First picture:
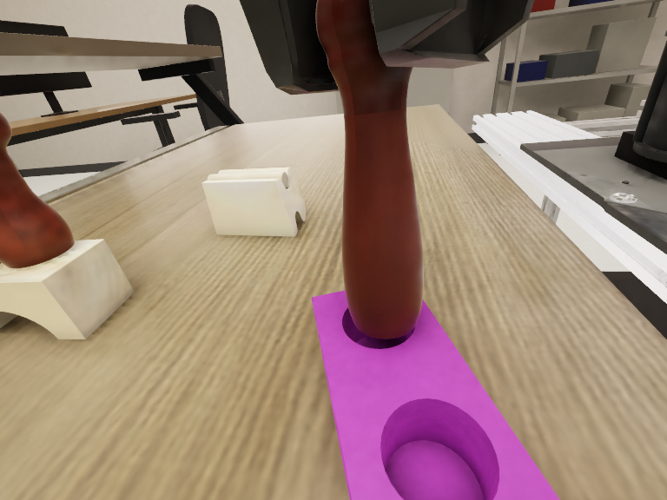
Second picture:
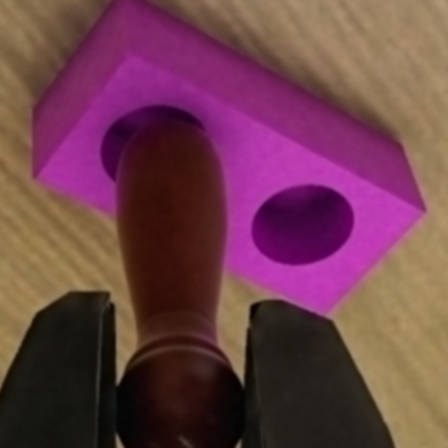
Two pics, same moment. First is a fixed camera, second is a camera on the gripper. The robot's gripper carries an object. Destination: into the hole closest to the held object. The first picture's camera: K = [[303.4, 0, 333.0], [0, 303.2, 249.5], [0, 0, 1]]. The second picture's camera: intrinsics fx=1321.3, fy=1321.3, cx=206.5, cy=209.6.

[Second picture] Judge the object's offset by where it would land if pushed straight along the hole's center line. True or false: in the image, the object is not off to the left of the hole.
True
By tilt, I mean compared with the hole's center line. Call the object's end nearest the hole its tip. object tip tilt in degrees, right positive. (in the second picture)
3.2
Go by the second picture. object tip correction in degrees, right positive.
-3.2
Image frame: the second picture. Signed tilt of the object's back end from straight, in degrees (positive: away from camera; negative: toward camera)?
-3.9°
